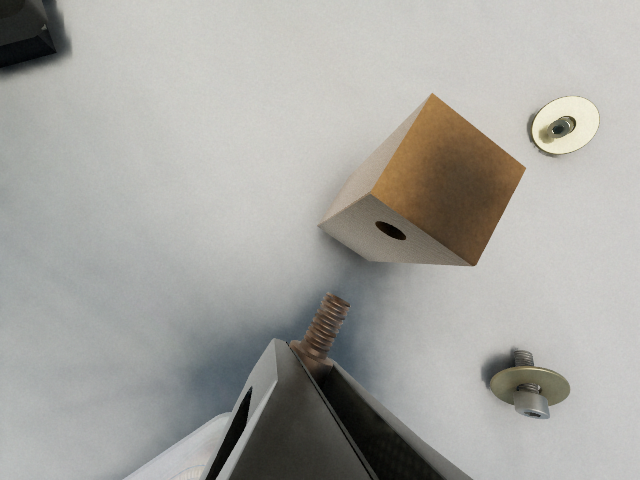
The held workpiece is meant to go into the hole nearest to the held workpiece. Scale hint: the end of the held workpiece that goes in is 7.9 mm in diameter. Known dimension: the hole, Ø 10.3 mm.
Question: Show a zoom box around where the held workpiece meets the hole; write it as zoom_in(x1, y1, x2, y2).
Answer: zoom_in(220, 120, 480, 380)
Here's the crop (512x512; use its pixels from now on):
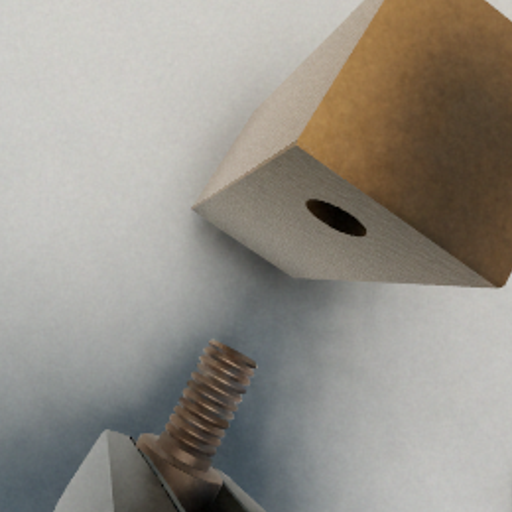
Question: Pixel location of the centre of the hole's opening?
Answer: x=335, y=218
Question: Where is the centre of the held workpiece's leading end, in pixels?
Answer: x=234, y=350
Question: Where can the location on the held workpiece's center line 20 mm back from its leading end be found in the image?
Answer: x=168, y=484
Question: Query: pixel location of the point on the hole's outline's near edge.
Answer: x=341, y=208
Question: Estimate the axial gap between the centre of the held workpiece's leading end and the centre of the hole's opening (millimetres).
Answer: 25.4 mm
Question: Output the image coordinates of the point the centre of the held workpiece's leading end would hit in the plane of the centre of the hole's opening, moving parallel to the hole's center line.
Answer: x=322, y=203
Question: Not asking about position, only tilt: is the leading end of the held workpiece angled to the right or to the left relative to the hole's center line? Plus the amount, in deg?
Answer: Left, 4.5°
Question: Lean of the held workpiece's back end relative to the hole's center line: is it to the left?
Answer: No
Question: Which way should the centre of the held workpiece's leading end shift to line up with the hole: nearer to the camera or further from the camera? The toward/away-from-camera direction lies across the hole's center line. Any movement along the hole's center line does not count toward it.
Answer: Further
